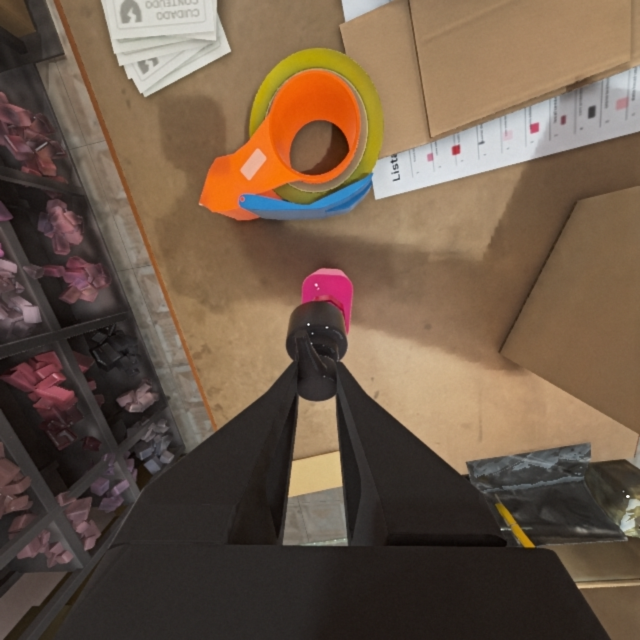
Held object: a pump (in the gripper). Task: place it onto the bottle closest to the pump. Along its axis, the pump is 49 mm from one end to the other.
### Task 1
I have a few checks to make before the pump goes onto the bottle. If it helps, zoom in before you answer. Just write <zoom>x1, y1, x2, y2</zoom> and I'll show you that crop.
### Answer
<zoom>250, 270, 420, 440</zoom>
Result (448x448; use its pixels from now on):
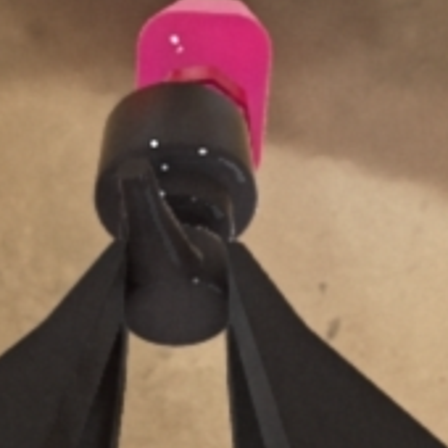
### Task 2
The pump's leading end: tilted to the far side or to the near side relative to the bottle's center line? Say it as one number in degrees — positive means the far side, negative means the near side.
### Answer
-20
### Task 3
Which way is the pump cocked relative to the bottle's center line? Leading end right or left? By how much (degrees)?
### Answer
Left, 8 deg
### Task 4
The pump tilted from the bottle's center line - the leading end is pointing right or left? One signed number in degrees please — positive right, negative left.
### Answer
-8
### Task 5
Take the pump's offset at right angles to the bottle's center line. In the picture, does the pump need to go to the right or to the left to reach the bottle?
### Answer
It needs to go to the right.
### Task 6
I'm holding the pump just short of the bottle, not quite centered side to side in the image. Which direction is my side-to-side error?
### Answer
Leftward.
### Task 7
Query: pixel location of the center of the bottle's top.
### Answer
(196, 133)
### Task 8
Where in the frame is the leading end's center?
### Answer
(175, 142)
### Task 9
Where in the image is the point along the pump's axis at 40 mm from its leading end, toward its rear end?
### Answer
(176, 274)
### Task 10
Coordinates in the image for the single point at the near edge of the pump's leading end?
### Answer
(192, 82)
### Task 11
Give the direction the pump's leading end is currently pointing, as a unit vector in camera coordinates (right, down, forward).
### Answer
[-0.02, -0.60, 0.80]
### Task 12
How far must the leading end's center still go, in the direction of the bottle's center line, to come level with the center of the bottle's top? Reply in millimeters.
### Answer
9.1 mm
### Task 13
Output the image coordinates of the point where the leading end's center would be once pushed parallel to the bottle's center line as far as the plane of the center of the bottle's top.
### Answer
(178, 132)
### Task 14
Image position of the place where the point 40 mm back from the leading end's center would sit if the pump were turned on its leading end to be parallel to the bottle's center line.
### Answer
(158, 208)
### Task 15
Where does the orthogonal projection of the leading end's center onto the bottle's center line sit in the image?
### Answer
(194, 143)
